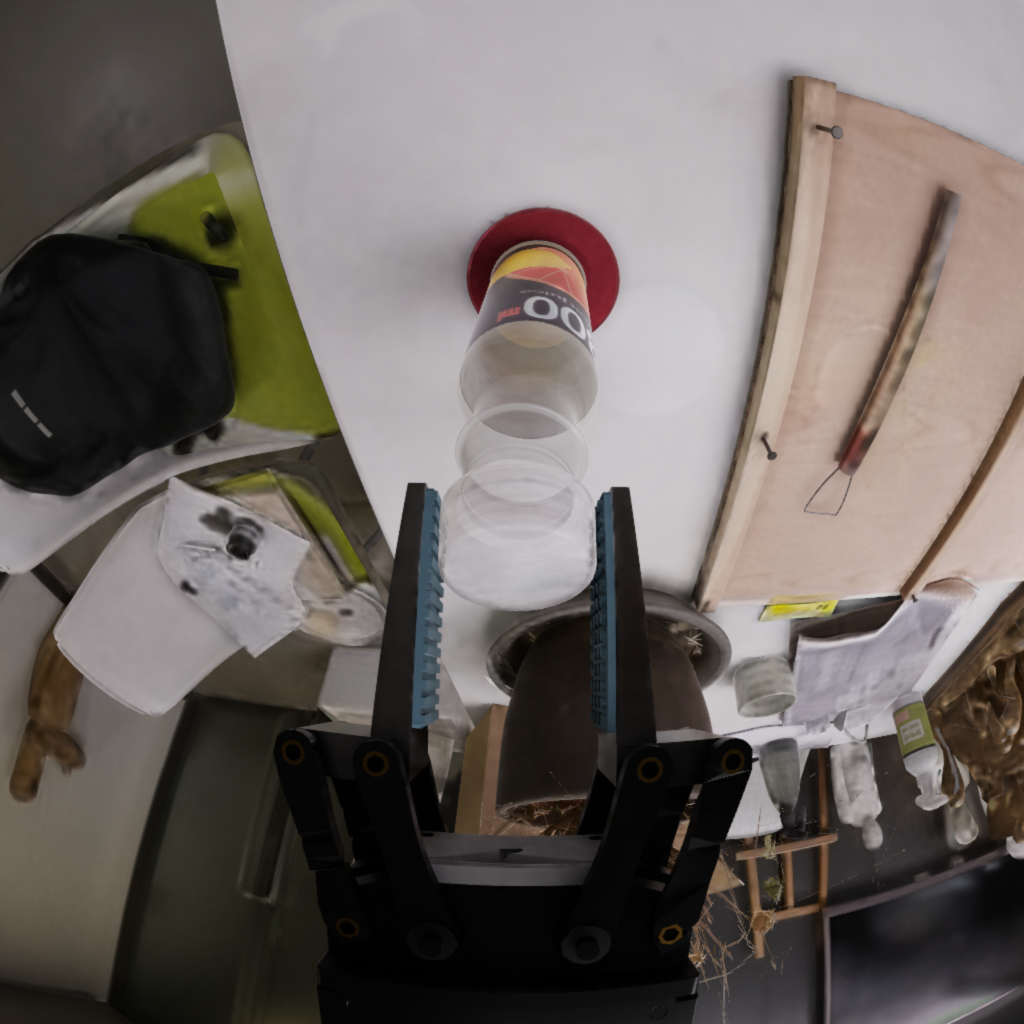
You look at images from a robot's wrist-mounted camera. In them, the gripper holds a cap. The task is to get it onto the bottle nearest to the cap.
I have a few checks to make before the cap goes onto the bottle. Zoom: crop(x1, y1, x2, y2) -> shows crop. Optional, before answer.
crop(410, 380, 650, 620)
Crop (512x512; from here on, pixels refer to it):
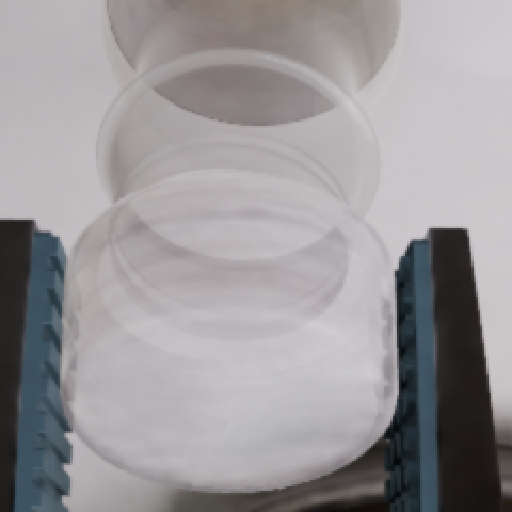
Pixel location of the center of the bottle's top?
(229, 245)
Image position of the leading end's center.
(229, 284)
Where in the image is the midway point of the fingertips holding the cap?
(231, 269)
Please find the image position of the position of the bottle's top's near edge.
(238, 148)
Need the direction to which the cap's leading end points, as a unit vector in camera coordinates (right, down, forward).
[0.01, -0.76, 0.64]
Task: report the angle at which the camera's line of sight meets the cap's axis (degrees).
50.0°
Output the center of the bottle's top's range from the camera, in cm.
14.5 cm
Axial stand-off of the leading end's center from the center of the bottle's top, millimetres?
9 mm
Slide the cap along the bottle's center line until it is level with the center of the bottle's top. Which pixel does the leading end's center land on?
(233, 237)
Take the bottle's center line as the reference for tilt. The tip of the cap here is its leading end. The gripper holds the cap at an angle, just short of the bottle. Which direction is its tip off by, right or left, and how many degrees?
Left, 4.2 degrees
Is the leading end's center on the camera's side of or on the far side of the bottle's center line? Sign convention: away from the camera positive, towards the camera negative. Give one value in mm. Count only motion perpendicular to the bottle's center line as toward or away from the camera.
-2
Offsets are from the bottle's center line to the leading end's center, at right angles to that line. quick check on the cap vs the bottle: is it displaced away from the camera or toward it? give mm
toward the camera, 2 mm
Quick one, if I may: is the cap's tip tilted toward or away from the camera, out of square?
Toward
